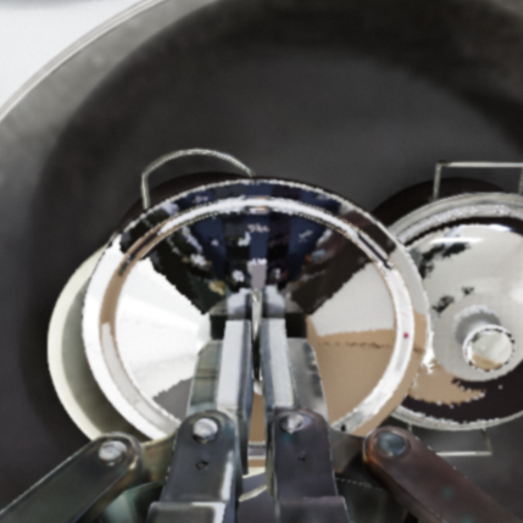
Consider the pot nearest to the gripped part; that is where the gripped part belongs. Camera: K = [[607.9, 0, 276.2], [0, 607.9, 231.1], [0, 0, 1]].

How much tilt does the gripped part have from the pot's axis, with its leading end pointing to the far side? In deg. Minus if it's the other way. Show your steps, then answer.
If it were straight, the gripped part would be seen about 31° from end-on
It's seen about 35° from end-on
Its rear end leans 35 - 31 = 4° to the far side, so its leading end points to the near side
Answer: -4
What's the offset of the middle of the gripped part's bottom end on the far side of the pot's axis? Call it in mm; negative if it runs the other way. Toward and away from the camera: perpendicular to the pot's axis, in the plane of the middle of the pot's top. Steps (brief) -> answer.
Leading end at (257, 335), pot at (202, 363)
Gap along the axis ≈ 11.4 mm
Pushed straight on, it lands at (257, 316)
Its miss has a component of 50.9 px to the near side
Scale that way ≈ 2.74 px/mm
Offset = 50.9 / 2.74 = 18.6 mm
Answer: -18.6
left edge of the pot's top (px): (45, 351)
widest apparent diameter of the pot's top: 309 px
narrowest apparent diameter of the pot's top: 262 px
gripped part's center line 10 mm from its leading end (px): (256, 356)
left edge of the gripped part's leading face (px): (84, 322)
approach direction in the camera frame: [-0.02, -0.37, 0.93]
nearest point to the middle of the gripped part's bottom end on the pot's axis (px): (199, 384)
